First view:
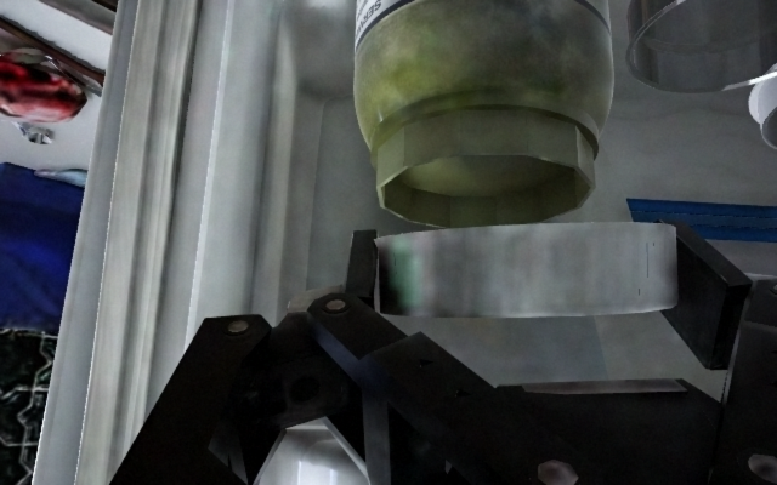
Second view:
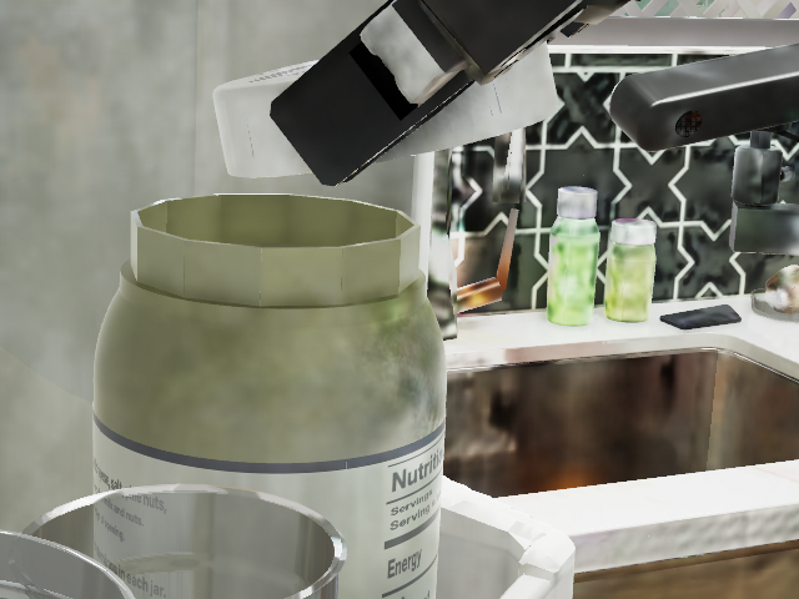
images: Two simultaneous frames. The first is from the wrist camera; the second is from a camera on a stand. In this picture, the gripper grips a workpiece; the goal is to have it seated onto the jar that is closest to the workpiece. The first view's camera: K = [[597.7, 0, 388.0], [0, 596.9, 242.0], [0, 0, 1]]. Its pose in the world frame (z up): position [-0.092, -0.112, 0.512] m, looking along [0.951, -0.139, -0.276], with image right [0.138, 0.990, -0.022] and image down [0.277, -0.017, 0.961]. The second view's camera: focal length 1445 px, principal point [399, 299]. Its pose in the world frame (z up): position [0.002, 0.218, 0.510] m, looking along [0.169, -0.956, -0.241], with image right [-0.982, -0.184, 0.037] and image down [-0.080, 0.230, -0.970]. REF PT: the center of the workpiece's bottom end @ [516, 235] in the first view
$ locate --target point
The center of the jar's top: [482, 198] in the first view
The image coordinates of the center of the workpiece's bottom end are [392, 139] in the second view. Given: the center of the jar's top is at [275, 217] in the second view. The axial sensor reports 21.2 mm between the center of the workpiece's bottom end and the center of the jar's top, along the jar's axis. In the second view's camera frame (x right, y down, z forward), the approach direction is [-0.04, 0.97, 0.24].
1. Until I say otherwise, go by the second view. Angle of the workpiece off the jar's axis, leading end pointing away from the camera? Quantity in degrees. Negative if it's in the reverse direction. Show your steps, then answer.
If it were straight, the workpiece would be seen about 82° from end-on
It's seen about 84° from end-on
Its back end leans 84 - 82 = 2° away from the camera, so its leading end points towards the camera
Answer: -2
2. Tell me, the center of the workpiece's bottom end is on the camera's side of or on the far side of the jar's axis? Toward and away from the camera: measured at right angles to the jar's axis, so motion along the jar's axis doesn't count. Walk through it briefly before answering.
The second view: leading end at [392, 139], jar at [275, 217]
The first view: leading end at [516, 235], jar at [482, 198]
Let g be the gap along the axis, d the offset away from the second view's camera, and s the offset to the right in the second view
s ≈ 26.6 mm
In the second view it looks 18.0 mm out along the axis: 0.98 g + 0.19 d - 0.01 s = 18.0
In the first view it looks 8.6 mm across the axis (right is positive): -0.98 d - 0.21 s = 8.6
Solving: g = 21.4 mm, d = -14.5 mm
Answer: camera's side
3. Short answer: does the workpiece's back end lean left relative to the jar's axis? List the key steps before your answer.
Leading end at [392, 139]
10 mm back along its center line: [384, 95]
If it were straight, that would be at [394, 94]
The difference has a component of 9.9 px left
At about 4.48 px/mm, that's 9.9 / 4.48 = 2.2 mm
Its back end leans asin(2.2 / 10) = 13° that way, so its leading end points right
Answer: yes
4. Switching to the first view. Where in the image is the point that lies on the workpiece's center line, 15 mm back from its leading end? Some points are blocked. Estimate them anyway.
[518, 293]
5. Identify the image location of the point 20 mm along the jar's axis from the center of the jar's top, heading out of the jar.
[483, 259]
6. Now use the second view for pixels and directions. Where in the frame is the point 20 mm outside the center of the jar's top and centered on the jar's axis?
[276, 133]
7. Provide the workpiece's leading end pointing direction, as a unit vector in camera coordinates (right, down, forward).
[0.19, 0.96, 0.22]
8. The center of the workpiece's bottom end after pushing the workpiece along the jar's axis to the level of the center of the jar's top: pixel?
[389, 232]
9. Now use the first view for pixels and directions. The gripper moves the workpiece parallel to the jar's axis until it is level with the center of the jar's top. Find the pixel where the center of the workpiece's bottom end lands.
[513, 160]
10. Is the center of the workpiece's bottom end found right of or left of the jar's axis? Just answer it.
right
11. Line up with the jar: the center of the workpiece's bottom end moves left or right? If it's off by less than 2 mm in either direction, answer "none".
left
